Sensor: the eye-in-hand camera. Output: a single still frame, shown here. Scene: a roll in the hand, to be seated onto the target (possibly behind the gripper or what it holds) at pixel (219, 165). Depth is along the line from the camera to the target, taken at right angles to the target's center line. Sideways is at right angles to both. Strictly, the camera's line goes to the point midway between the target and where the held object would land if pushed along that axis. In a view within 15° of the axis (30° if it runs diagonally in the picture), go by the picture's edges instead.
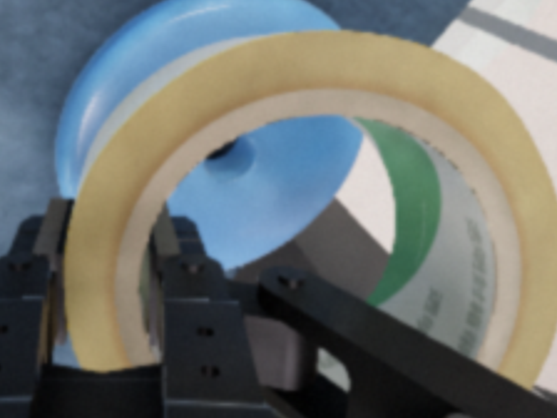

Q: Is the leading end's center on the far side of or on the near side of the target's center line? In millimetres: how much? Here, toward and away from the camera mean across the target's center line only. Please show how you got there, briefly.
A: Leading end at [260, 221], target at [219, 165]
Gap along the axis ≈ 25.4 mm
Pushed straight on, it lands at [227, 174]
Its miss has a component of 12.3 px to the far side
Scale that way ≈ 2.36 px/mm
Offset = 12.3 / 2.36 = 5.2 mm
=> 5.2 mm to the far side

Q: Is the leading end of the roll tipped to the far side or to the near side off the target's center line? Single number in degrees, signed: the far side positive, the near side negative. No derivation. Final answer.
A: 24
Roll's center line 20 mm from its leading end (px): [279, 244]
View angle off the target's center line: 39°
